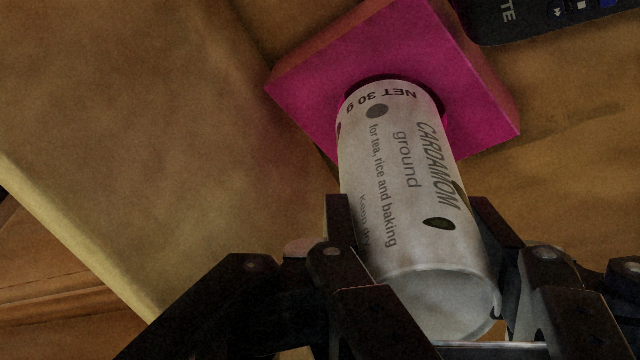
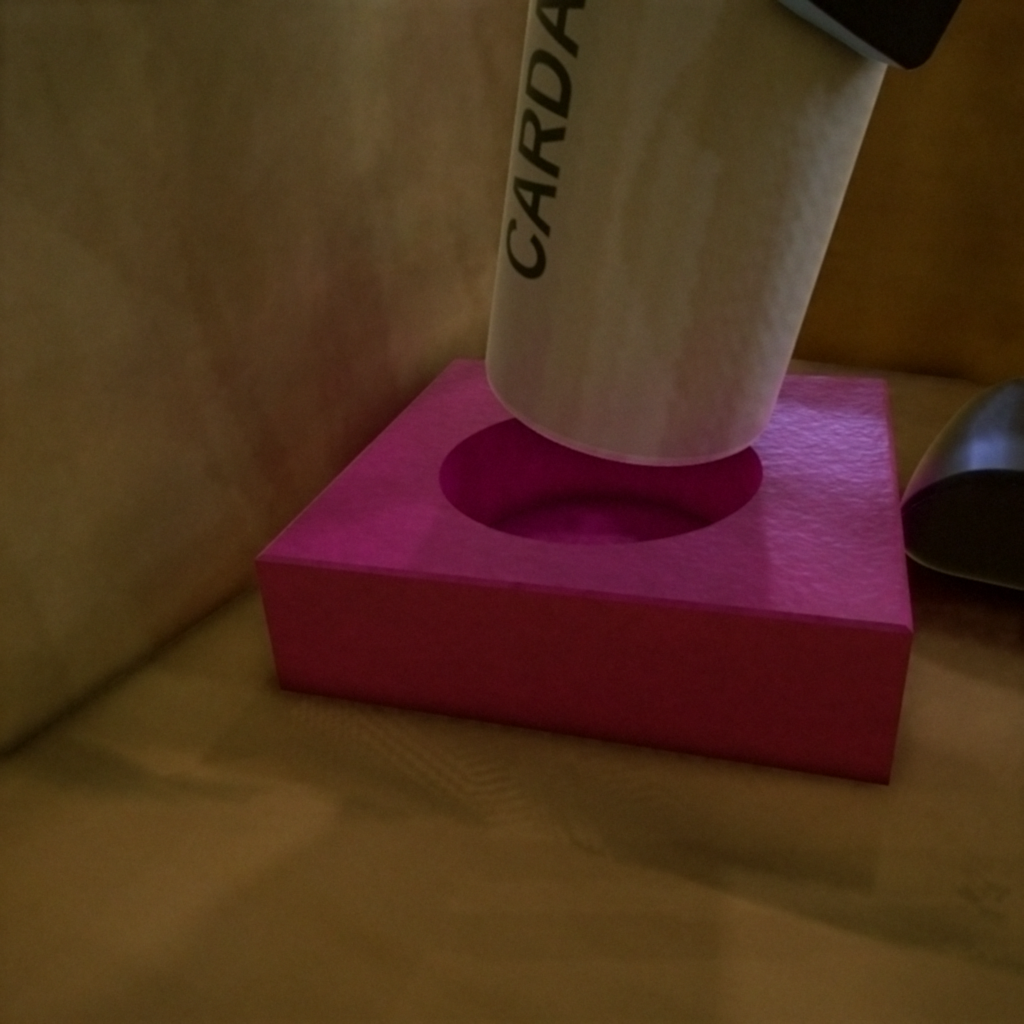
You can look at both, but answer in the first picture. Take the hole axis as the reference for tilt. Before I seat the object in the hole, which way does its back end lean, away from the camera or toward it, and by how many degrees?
Toward the camera, by 5 degrees.

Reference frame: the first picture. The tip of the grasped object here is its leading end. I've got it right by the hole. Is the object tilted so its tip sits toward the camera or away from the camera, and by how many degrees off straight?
Tip away from the camera, 5°

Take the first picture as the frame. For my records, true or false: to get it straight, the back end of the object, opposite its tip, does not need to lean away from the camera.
False

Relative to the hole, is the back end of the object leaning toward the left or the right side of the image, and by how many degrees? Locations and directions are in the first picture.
Toward the right side, 13 degrees

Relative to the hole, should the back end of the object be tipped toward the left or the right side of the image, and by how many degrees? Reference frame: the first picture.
Toward the left side, 13 degrees

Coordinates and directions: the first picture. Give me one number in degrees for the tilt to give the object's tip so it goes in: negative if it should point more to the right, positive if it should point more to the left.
-13°

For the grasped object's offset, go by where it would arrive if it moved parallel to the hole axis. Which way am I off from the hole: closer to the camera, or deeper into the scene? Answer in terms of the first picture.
Closer to the camera.

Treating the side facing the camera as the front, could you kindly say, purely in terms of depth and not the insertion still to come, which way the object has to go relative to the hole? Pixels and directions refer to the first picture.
Toward the back

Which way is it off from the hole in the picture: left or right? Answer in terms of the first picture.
Left

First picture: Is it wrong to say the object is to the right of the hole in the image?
Yes
